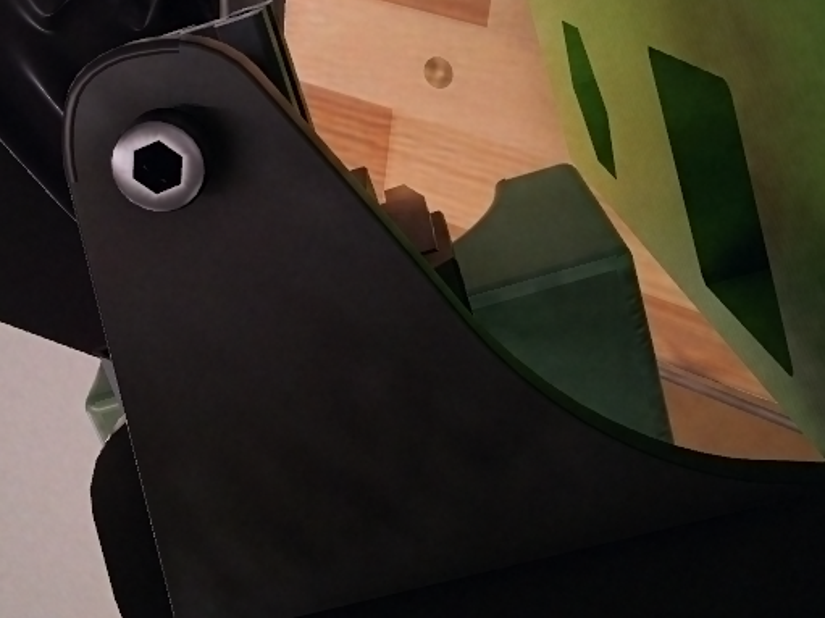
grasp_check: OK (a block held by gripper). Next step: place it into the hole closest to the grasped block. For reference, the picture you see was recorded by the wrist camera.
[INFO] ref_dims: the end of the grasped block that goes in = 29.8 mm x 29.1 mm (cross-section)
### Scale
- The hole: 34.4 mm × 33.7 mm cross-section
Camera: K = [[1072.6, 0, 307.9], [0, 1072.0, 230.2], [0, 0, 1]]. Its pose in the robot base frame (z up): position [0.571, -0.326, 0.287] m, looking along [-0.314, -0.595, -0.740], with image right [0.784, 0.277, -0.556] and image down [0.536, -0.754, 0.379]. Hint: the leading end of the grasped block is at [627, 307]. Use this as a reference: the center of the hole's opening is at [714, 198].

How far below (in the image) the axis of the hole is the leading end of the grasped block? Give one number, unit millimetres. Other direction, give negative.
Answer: +9.8

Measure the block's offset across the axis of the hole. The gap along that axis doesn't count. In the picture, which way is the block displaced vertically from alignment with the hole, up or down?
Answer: Down

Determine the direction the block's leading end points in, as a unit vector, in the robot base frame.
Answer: [0.64, 0.56, -0.53]

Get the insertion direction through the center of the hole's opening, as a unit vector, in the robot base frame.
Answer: [0.64, 0.56, -0.53]

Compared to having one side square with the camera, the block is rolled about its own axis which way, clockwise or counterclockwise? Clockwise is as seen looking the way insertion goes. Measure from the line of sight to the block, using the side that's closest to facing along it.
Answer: clockwise

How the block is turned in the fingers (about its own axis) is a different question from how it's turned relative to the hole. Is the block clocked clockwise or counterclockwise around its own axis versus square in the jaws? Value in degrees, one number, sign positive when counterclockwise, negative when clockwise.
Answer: -7

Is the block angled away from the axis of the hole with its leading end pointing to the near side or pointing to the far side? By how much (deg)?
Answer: 0°

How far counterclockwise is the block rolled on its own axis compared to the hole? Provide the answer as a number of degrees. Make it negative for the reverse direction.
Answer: -8
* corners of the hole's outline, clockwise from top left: [646, 44], [728, 80], [796, 382], [703, 283]
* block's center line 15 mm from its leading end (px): [505, 341]
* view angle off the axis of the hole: 77°
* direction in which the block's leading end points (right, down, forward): [0.95, -0.28, -0.14]
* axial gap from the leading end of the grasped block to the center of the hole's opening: 13.6 mm
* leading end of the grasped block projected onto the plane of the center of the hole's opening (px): [742, 276]
